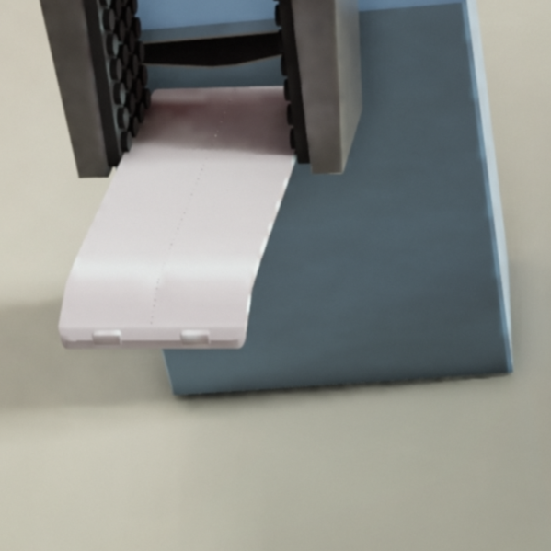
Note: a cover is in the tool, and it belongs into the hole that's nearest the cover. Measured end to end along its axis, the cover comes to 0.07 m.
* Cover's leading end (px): [237, 93]
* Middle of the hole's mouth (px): [221, 51]
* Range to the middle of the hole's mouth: 47.1 cm
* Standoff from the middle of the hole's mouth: 9 mm
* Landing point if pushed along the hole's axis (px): [238, 50]
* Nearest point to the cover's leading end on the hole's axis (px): [219, 93]
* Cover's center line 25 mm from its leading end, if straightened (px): [233, 216]

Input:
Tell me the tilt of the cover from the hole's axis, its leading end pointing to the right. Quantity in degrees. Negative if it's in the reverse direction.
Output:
9

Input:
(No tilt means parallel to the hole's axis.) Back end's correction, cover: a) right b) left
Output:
a

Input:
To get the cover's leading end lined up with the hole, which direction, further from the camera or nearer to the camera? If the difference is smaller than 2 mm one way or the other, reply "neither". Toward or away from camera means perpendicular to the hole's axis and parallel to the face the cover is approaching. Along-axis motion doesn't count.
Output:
neither

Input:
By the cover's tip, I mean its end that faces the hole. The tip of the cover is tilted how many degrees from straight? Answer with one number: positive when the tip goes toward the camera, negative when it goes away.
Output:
-19°

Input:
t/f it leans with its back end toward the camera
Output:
true
